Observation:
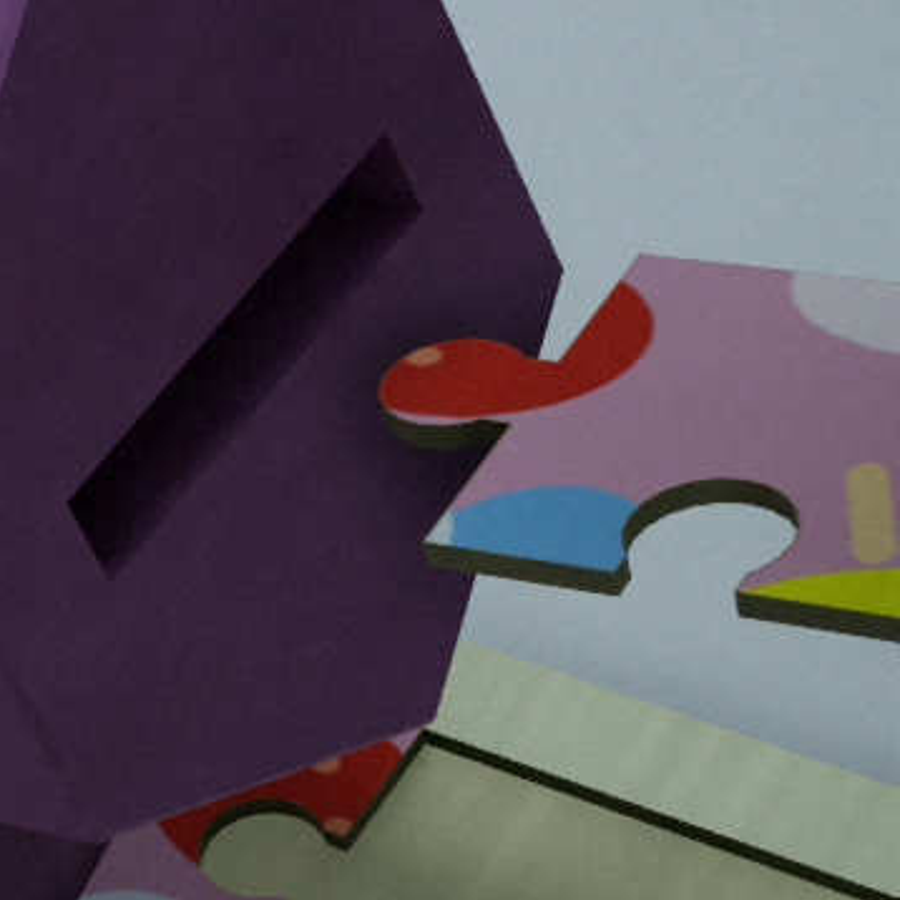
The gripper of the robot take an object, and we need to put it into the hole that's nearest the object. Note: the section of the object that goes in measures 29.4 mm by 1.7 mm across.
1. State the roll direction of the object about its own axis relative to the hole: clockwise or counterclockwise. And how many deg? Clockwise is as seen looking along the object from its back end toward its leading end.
Clockwise, 6.6°

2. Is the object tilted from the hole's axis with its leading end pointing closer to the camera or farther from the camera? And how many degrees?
Closer, 13.3°

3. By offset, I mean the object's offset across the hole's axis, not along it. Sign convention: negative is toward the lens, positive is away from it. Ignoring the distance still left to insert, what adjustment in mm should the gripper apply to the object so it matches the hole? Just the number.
-9.0

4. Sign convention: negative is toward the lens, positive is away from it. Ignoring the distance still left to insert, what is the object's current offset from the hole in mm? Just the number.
9.0

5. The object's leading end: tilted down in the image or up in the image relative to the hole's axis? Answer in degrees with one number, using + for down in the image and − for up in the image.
-1.4

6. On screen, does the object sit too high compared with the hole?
No

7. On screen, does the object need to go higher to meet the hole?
Yes
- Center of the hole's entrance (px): [251, 351]
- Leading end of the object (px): [387, 384]
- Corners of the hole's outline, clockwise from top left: [385, 131], [423, 211], [110, 583], [66, 502]
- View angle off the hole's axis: 49.1°
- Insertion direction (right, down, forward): [-0.65, -0.07, 0.76]
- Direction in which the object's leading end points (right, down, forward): [-0.80, -0.11, 0.59]
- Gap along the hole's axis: 3.0 mm
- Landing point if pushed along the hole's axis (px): [348, 380]
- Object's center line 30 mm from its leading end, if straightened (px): [825, 429]
